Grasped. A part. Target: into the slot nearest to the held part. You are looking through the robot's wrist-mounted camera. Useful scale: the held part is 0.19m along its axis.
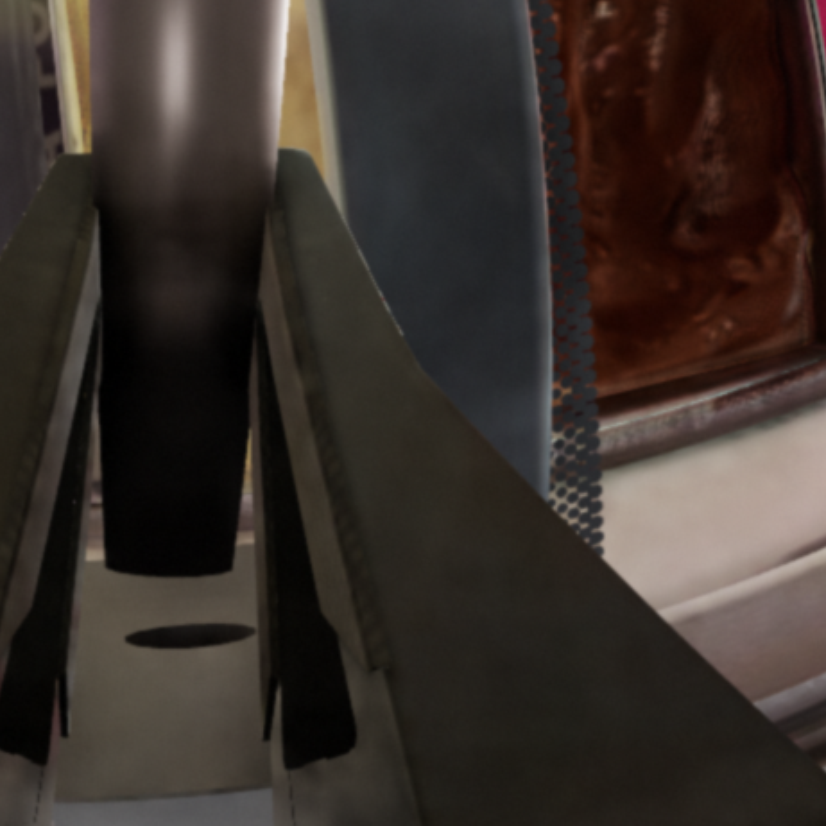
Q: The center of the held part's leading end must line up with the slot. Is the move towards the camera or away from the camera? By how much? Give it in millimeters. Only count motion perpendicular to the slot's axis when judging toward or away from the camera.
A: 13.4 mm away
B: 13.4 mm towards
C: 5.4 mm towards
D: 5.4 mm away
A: D
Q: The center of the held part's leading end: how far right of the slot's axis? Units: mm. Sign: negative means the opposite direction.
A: -0.9
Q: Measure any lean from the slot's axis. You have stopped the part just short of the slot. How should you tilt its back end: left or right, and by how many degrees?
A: Left, 7°
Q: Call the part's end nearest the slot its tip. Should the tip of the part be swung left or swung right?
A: It should be swung right.
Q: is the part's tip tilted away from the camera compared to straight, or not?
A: yes
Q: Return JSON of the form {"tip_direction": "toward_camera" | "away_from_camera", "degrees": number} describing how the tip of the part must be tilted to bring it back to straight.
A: {"tip_direction": "toward_camera", "degrees": 18}
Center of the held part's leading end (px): (168, 568)
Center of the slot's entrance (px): (190, 636)
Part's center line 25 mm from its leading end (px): (173, 463)
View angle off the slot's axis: 44°
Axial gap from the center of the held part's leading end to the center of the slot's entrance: 20.1 mm
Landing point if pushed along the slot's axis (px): (188, 661)
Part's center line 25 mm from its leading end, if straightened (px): (139, 425)
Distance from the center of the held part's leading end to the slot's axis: 5.5 mm
